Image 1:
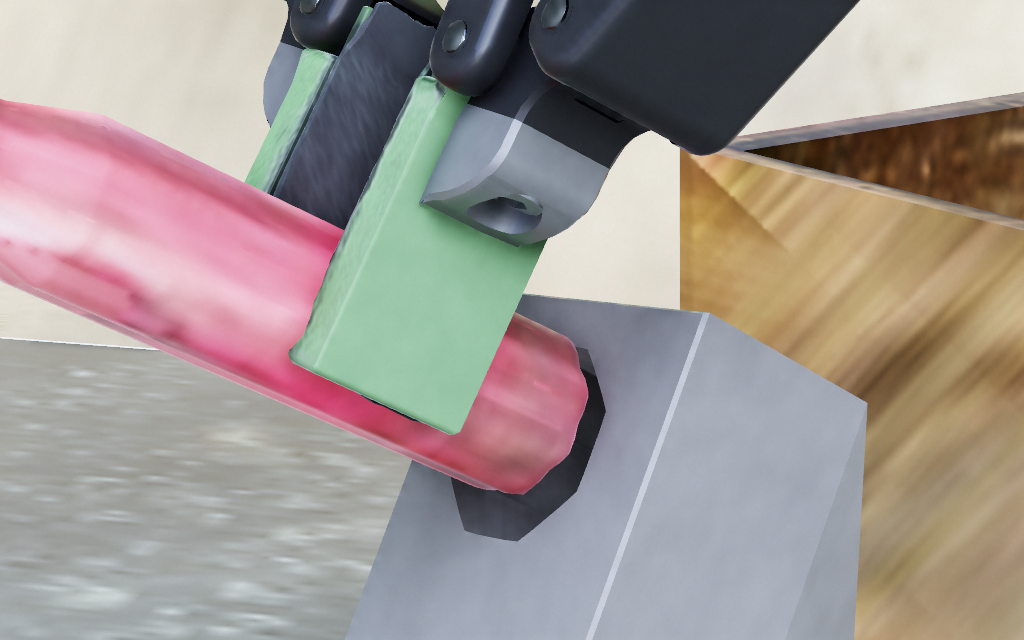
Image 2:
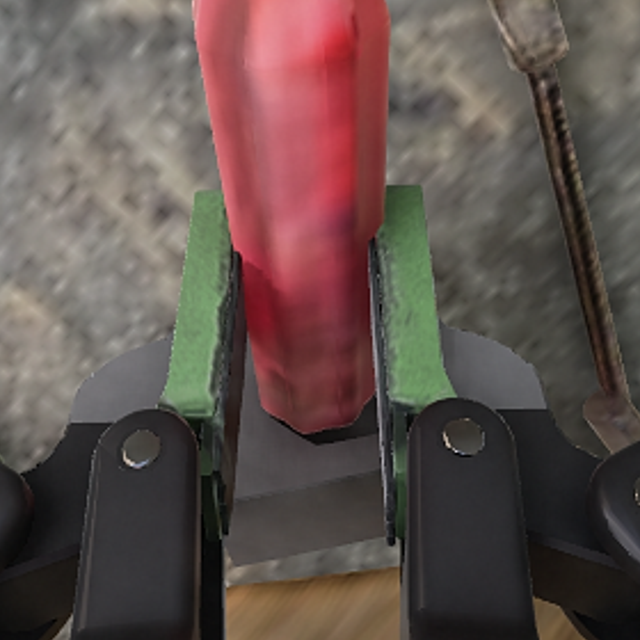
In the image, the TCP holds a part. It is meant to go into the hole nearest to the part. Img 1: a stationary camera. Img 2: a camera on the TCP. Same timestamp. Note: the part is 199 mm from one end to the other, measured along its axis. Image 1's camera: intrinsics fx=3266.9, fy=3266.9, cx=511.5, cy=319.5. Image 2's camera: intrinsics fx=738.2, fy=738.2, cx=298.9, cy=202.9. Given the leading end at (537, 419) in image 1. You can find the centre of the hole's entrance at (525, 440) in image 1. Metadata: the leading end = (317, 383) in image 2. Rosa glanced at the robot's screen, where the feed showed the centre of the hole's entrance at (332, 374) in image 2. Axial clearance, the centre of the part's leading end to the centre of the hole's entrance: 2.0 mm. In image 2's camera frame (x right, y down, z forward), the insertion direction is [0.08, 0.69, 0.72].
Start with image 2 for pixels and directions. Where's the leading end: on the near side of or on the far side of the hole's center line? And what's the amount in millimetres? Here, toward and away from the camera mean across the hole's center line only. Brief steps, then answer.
Image 2: leading end at (317, 383), hole at (332, 374)
Image 1: leading end at (537, 419), hole at (525, 440)
Let g be the gap along the axis, d the offset away from image 2's camera, and s the offset to the right in image 2
s ≈ -3.0 mm
In image 2 it looks -1.6 mm out along the axis: 0.51 g + 0.86 d + 0.02 s = -1.6
In image 1 it looks -0.1 mm out along the axis: 0.79 g - 0.06 d + 0.61 s = -0.1
Solving: g = 2.0 mm, d = -3.0 mm
So: 3.0 mm to the near side
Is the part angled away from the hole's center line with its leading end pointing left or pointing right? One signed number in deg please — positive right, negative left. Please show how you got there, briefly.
Leading end at (317, 383)
50 mm back along its center line: (300, 197)
If it were straight, that would be at (296, 208)
The difference has a component of 5.0 px right
At about 6.84 px/mm, that's 5.0 / 6.84 = 0.7 mm
Its back end leans asin(0.7 / 50) = 1° that way, so its leading end points left
So: -1
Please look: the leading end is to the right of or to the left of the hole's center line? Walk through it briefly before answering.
Leading end at (317, 383), hole at (332, 374)
Gap along the axis ≈ 2.0 mm
Pushed straight in, it lands at (318, 388)
Its miss has a component of 15.2 px left
Scale that way ≈ 5.06 px/mm
Offset = 15.2 / 5.06 = 3.0 mm
So: left
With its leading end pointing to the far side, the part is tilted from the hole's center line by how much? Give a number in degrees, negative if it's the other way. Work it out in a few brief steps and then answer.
If it were straight, the part would be seen about 30° from end-on
It's seen about 32° from end-on
Its back end leans 32 - 30 = 2° to the far side, so its leading end points to the near side
So: -2
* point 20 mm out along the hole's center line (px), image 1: (419, 386)
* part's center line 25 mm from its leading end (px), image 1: (398, 356)
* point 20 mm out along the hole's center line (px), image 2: (326, 316)
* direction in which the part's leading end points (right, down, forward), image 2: [0.07, 0.72, 0.69]
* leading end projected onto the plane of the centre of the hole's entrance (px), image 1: (547, 424)
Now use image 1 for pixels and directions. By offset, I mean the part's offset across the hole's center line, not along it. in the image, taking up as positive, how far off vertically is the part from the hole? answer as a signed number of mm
+3.2 mm
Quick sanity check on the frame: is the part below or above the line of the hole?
Above
